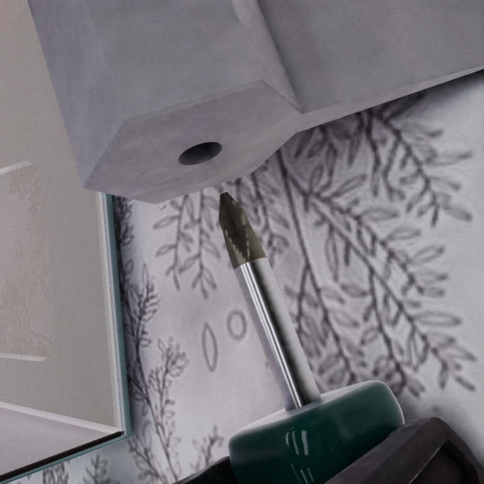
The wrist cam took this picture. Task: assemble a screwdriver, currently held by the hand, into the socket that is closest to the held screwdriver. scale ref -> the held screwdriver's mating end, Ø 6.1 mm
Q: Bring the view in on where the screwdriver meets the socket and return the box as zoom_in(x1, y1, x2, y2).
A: zoom_in(80, 90, 380, 390)
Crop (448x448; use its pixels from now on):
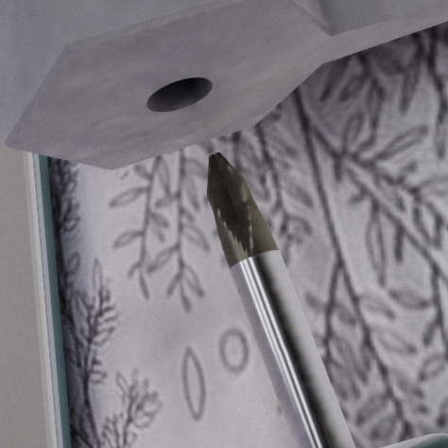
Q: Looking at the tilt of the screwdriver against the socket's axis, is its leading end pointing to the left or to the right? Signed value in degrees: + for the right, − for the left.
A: -1
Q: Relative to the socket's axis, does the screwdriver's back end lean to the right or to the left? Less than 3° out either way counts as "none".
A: none
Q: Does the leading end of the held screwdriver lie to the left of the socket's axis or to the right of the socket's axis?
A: right
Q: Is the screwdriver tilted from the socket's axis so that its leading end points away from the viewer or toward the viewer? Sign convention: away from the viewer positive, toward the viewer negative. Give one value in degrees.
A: -1
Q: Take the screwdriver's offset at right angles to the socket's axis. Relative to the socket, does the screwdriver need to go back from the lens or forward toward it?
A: Forward toward the lens, 13.4 mm.
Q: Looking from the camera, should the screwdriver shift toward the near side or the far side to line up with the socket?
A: Near side
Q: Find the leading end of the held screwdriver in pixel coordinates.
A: (214,155)
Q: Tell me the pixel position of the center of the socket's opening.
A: (179,95)
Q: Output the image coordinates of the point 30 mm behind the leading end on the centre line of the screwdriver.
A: (308,401)
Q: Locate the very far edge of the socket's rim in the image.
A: (184,107)
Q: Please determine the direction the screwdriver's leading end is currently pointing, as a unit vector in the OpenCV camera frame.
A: [-0.35, -0.91, 0.22]
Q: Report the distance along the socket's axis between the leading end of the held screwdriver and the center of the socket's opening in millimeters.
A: 2.8 mm
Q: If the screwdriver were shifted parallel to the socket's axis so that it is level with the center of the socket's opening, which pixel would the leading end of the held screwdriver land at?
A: (207,133)
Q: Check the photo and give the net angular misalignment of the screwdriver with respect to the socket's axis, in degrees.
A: 1°
